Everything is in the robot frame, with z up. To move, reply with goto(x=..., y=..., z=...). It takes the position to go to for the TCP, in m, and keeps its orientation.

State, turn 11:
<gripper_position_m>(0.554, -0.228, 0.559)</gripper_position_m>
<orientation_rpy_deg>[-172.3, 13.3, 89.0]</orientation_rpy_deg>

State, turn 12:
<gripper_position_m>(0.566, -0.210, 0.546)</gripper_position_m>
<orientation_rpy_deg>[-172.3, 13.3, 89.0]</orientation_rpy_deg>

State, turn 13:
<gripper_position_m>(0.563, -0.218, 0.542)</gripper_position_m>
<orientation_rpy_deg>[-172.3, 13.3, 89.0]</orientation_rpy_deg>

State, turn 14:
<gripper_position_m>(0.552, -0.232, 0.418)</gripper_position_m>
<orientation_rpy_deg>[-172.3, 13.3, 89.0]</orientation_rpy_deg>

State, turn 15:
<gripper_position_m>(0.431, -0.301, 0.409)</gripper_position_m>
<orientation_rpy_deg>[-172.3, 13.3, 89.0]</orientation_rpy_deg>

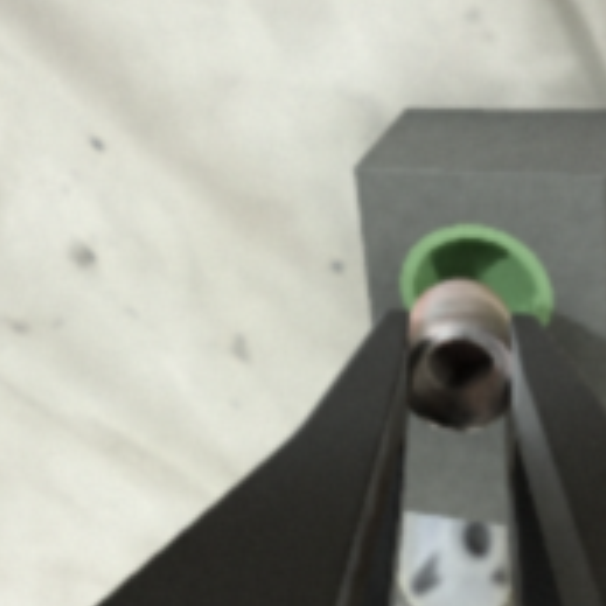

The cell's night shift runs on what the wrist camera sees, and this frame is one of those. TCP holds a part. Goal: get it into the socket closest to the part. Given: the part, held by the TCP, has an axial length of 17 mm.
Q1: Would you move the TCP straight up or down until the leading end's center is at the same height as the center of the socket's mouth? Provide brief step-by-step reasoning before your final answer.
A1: Now at (0.431, -0.301, 0.409)
Move by (0.000, 0.000, -0.010)
x: 0.431 + 0.000 = 0.431
y: -0.301 + 0.000 = -0.301
z: 0.409 - 0.010 = 0.399
=> goto(x=0.431, y=-0.301, z=0.399)
